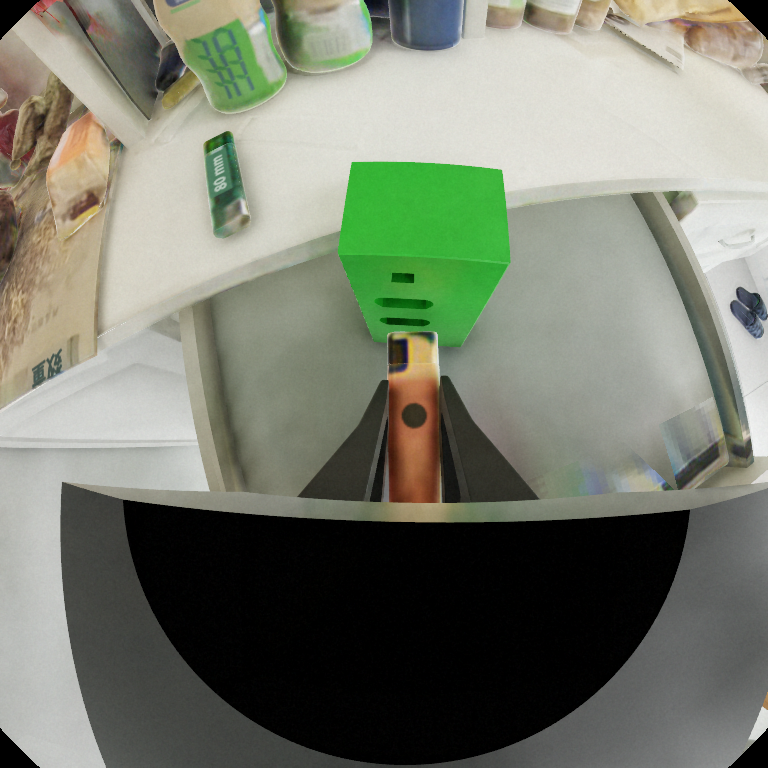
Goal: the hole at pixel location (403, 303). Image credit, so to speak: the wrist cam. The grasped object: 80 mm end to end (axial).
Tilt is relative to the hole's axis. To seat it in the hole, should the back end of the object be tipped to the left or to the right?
left
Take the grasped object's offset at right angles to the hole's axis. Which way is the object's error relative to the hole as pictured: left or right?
Right
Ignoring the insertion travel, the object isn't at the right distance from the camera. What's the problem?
It's too far from the camera.
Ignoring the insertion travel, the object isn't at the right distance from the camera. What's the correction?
Bring it closer to the camera.
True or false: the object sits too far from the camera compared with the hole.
True
